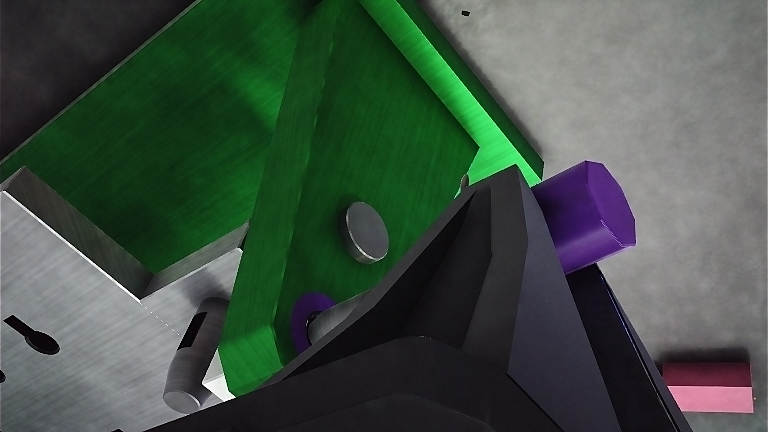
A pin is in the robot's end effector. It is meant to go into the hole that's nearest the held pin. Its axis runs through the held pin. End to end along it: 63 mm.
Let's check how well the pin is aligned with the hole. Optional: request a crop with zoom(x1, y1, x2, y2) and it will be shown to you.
zoom(240, 270, 360, 390)
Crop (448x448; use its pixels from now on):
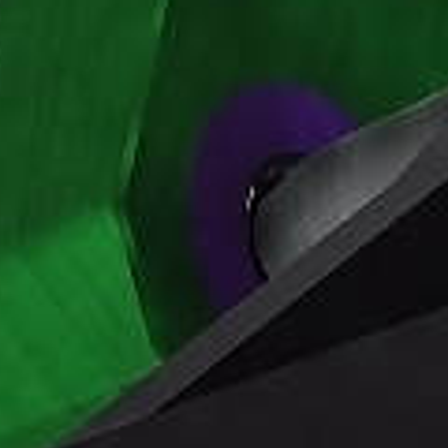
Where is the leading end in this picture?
[291, 249]
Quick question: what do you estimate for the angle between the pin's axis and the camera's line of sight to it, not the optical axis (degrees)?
50.0°
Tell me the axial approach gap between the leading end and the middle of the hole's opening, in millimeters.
2.6 mm
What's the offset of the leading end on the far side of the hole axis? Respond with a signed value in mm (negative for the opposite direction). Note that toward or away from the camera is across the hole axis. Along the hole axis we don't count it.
-4.7
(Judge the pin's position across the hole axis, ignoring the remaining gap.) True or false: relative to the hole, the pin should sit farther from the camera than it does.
True
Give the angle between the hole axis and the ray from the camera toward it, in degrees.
49.9°
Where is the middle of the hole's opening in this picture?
[312, 245]
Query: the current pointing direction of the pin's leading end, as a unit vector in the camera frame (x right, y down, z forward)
[-0.75, 0.40, 0.54]
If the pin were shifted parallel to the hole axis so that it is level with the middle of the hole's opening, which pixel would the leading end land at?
[256, 265]
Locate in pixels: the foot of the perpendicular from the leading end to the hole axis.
[347, 229]
